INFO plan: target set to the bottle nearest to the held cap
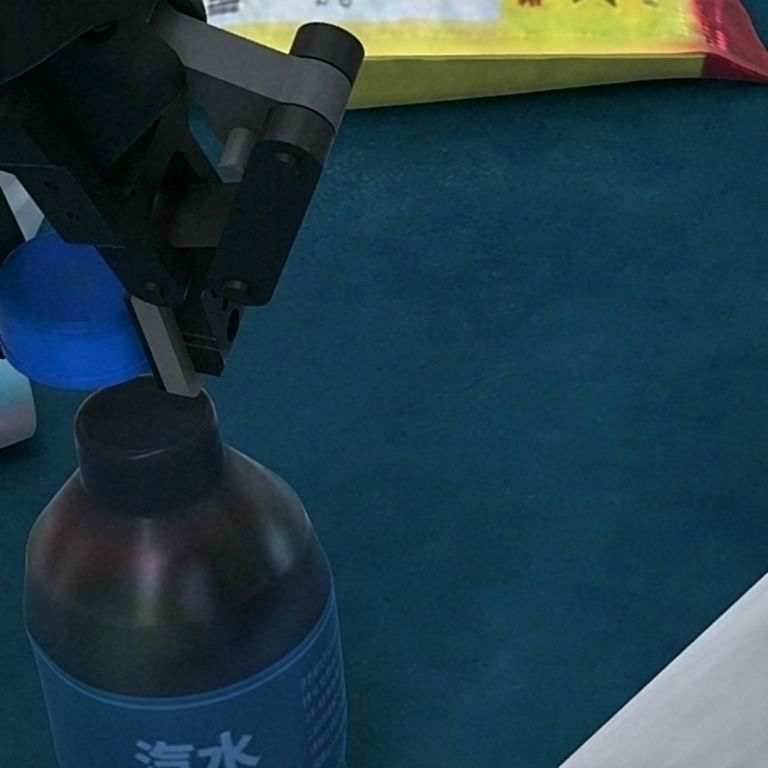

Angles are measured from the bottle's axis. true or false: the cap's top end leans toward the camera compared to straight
true
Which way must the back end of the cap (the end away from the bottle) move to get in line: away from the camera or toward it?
Away from the camera
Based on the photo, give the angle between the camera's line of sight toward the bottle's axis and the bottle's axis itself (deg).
52.9
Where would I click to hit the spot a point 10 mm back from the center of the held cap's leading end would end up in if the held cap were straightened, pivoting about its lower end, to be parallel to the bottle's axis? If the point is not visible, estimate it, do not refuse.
(80, 293)
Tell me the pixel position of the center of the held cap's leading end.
(88, 334)
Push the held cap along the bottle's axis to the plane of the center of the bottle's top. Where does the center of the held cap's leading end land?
(100, 396)
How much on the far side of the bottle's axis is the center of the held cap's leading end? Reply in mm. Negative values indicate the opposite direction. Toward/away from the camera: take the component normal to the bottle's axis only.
+7.4
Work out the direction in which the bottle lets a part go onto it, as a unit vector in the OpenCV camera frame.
[0.09, 0.79, 0.61]
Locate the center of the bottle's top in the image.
(142, 411)
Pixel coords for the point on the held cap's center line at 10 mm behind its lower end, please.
(84, 293)
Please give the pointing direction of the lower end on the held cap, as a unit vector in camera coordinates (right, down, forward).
[0.02, 0.78, 0.63]
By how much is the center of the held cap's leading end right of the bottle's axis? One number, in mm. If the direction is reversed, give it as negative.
-7.5
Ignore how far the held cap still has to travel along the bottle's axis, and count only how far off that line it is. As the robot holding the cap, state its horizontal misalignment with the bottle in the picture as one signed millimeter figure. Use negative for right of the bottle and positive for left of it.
+7.5 mm
